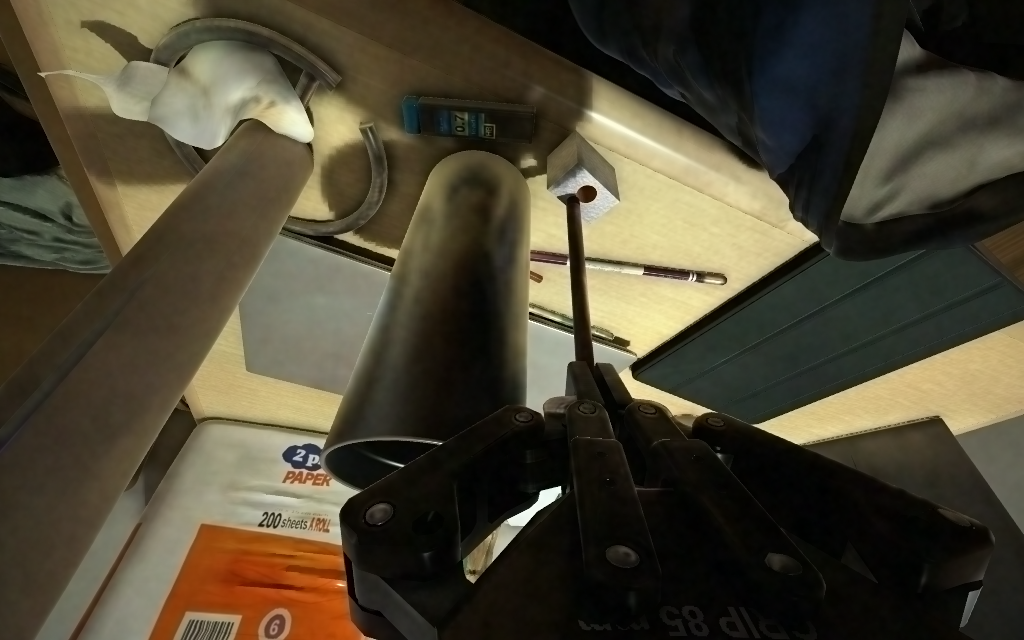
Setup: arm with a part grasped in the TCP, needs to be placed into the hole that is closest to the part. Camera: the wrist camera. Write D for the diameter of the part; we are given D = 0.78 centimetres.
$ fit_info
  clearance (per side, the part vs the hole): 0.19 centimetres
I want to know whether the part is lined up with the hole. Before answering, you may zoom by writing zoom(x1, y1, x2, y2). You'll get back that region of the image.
zoom(530, 150, 630, 250)
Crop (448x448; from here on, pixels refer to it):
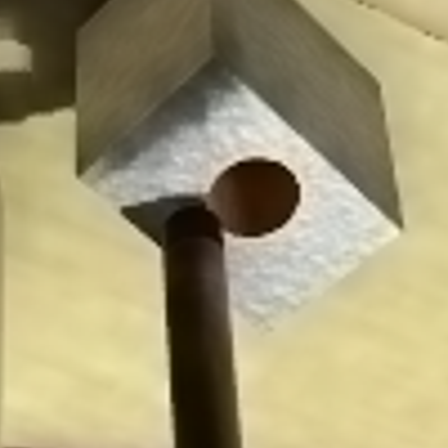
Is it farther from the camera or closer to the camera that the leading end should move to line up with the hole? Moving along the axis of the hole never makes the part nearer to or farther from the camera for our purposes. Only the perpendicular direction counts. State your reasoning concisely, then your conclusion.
Leading end at [191, 226], hole at [253, 198]
Gap along the axis ≈ 2.0 mm
Pushed straight in, it lands at [190, 216]
Its miss has a component of 11.0 px farther from the camera
Scale that way ≈ 6.7 px/mm
Offset = 11.0 / 6.7 = 1.6 mm
Answer: closer
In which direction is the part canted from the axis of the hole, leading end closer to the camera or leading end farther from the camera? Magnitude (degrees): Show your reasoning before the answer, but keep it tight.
If it were straight, the part would be seen about 35° from end-on
It's seen about 39° from end-on
Its tail end leans 39 - 35 = 4° farther from the camera, so its leading end points closer to the camera
Answer: closer, 4°
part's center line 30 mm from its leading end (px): [203, 391]
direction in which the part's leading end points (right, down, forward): [0.04, -0.82, 0.57]
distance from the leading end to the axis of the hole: 8.2 mm
